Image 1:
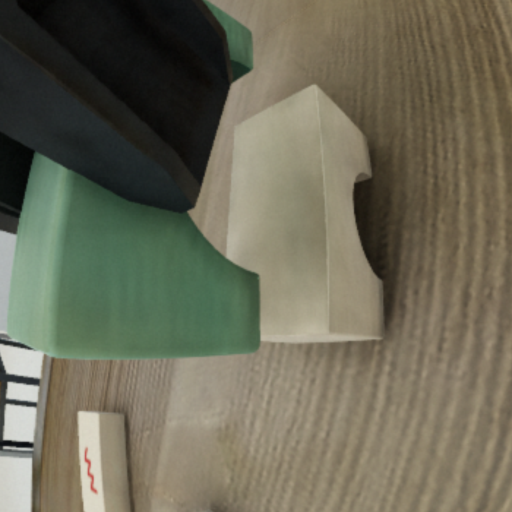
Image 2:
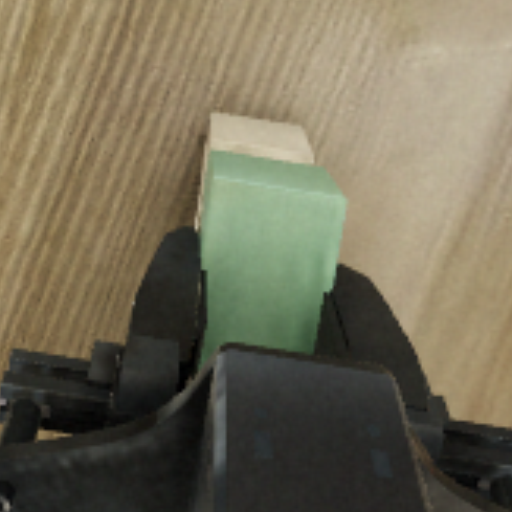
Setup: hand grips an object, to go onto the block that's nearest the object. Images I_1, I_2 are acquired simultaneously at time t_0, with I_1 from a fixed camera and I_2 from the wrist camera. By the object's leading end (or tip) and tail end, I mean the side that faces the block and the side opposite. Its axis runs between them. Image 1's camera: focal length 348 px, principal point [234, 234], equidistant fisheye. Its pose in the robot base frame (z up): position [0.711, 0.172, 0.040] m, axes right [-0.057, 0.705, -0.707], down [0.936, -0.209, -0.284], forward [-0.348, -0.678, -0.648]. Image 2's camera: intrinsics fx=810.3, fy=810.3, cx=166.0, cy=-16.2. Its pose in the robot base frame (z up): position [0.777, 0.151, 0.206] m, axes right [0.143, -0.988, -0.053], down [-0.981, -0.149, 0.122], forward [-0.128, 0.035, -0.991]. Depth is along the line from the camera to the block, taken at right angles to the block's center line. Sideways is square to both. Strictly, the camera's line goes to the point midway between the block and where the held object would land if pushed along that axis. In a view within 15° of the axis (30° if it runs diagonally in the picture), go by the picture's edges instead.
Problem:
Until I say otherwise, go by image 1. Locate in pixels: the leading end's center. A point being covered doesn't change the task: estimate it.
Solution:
[200, 183]

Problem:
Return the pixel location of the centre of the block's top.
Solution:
[270, 203]

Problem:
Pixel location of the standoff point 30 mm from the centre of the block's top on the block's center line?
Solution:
[166, 148]

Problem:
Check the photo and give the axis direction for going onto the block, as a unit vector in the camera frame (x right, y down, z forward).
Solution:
[0.71, 0.28, 0.65]

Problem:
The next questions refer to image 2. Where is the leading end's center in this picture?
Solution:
[248, 271]

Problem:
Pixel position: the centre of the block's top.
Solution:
[245, 249]

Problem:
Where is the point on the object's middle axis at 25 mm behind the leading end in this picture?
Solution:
[256, 314]

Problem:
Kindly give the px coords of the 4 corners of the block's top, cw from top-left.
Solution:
[210, 137], [315, 154], [280, 358], [178, 341]

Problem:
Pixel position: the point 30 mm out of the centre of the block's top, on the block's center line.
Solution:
[250, 303]

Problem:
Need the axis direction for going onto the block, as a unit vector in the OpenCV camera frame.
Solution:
[0.05, -0.12, 0.99]

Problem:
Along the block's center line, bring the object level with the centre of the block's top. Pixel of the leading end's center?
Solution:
[245, 235]

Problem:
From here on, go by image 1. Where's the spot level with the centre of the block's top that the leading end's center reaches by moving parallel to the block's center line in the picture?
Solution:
[273, 218]

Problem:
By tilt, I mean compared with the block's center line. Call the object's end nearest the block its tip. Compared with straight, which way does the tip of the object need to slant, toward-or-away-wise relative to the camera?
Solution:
Toward the camera

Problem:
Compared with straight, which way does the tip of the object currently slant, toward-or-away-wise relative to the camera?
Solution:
Away from the camera

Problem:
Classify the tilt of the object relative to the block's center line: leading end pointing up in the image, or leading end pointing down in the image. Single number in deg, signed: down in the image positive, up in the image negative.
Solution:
-4.5

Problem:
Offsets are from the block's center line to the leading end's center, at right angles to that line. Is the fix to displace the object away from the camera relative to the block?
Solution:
Yes

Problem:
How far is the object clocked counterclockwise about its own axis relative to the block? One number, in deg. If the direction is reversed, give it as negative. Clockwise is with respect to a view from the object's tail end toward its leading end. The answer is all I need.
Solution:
-0.5
